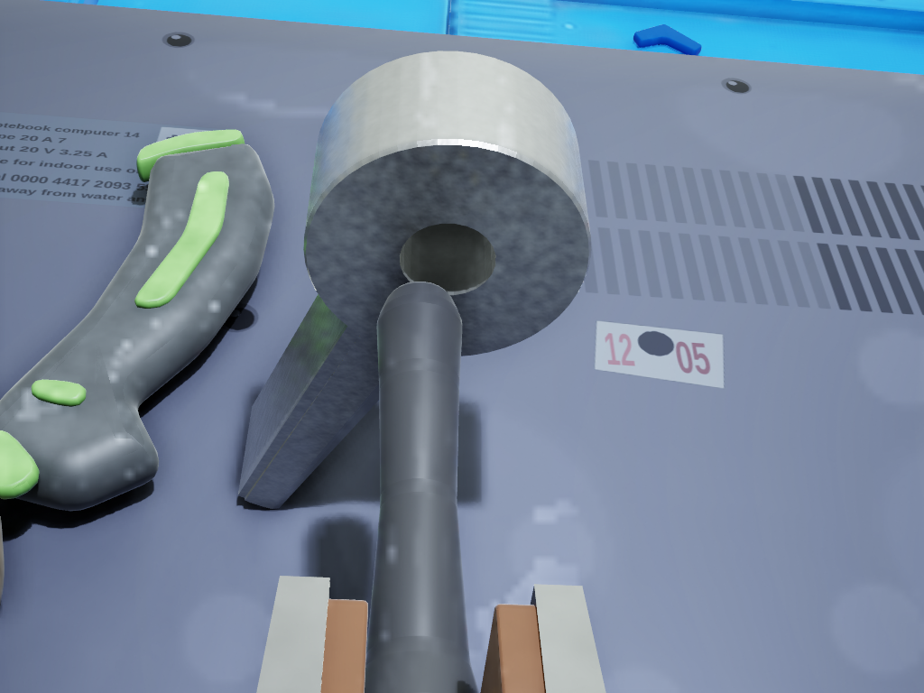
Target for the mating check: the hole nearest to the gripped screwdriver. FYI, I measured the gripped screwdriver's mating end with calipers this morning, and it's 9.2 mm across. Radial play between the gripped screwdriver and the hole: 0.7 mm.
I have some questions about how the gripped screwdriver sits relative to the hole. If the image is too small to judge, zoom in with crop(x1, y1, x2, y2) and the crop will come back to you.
crop(170, 80, 630, 540)
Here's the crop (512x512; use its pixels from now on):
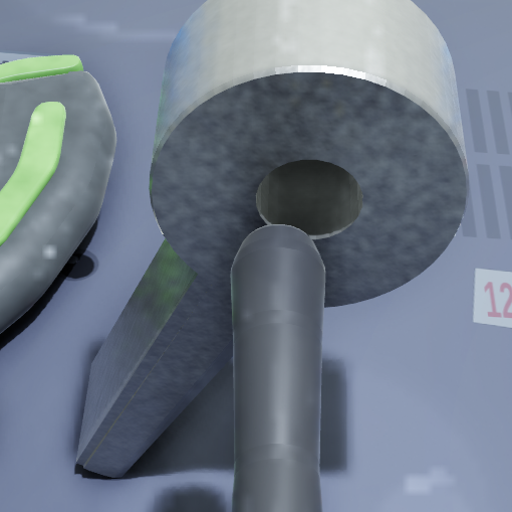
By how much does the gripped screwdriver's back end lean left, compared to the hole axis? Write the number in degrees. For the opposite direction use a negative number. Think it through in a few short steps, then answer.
Leading end at (278, 239)
20 mm back along its center line: (277, 408)
If it were straight, that would be at (274, 395)
The difference has a component of 2.3 px right
At about 11.19 px/mm, that's 2.3 / 11.19 = 0.2 mm
Its back end leans asin(0.2 / 20) = 1° that way, so its leading end points left
So: -1
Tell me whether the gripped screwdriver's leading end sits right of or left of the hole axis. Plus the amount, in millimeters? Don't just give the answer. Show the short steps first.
Leading end at (278, 239), hole at (309, 200)
Gap along the axis ≈ 2.5 mm
Pushed straight in, it lands at (278, 221)
Its miss has a component of 30.3 px left
Scale that way ≈ 9.95 px/mm
Offset = 30.3 / 9.95 = 3.0 mm
So: Left, 3.0 mm
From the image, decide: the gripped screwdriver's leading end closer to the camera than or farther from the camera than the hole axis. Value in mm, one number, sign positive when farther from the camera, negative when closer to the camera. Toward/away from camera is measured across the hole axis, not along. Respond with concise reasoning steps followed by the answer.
Leading end at (278, 239), hole at (309, 200)
Gap along the axis ≈ 2.5 mm
Pushed straight in, it lands at (278, 221)
Its miss has a component of 21.5 px farther from the camera
Scale that way ≈ 7.37 px/mm
Offset = 21.5 / 7.37 = 2.9 mm
So: 2.9
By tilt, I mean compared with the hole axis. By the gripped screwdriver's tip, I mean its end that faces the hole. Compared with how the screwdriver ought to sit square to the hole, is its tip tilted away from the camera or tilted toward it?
Toward it
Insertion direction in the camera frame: [-0.01, -0.72, 0.69]
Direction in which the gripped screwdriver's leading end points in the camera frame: [-0.02, -0.79, 0.61]
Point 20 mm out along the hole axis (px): (309, 352)
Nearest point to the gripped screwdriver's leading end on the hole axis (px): (309, 218)
